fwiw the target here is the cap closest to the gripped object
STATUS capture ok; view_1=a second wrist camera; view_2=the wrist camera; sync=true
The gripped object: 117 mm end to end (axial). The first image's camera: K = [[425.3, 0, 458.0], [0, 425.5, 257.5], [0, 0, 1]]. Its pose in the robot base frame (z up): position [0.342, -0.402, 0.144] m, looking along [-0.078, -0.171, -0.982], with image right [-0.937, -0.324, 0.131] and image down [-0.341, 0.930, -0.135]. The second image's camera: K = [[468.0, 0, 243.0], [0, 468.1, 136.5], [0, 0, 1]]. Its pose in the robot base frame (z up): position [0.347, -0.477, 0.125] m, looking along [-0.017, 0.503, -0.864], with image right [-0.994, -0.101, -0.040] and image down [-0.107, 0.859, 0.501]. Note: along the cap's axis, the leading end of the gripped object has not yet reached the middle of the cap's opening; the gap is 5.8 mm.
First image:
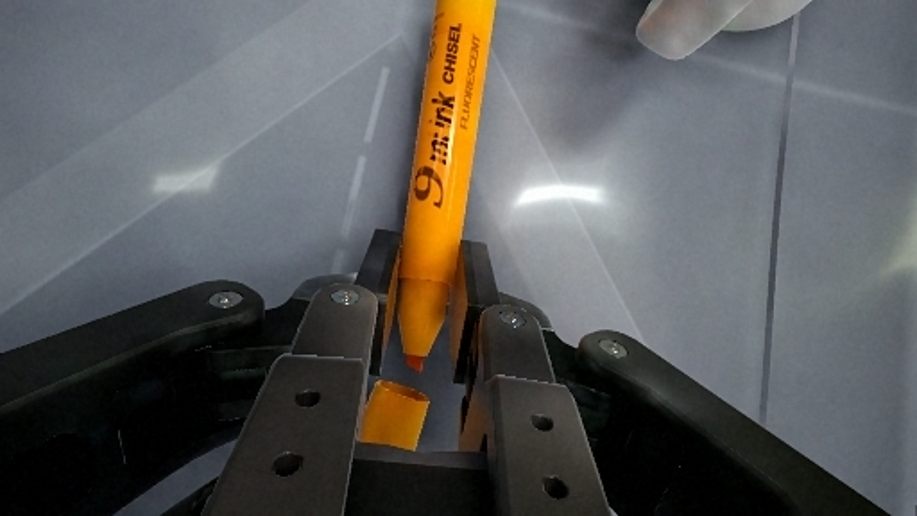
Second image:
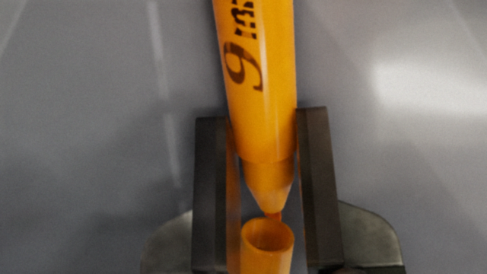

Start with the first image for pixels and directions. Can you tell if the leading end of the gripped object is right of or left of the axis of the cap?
Right

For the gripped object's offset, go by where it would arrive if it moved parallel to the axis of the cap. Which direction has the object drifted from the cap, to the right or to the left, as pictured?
It has drifted to the right.

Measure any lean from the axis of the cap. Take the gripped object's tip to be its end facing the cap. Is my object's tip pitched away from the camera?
Yes.

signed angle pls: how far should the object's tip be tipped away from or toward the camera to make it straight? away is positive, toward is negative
-2.1°

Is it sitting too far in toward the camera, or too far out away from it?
Too far out away from it

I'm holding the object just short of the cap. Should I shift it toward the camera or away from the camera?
I should shift it toward the camera.

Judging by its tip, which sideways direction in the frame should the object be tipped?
Left

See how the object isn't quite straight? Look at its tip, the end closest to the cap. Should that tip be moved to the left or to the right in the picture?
Left
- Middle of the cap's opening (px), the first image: [403, 390]
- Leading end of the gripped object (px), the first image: [415, 371]
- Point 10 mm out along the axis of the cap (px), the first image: [415, 356]
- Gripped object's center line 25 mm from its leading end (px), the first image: [427, 285]
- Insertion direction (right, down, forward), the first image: [-0.33, 0.93, -0.14]
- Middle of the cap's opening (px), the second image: [267, 234]
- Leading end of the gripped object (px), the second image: [275, 218]
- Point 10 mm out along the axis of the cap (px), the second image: [272, 209]
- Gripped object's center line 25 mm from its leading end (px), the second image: [268, 148]
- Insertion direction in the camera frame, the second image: [-0.10, 0.84, 0.53]
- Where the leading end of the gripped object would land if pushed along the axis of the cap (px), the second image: [272, 233]
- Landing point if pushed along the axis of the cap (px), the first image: [408, 391]
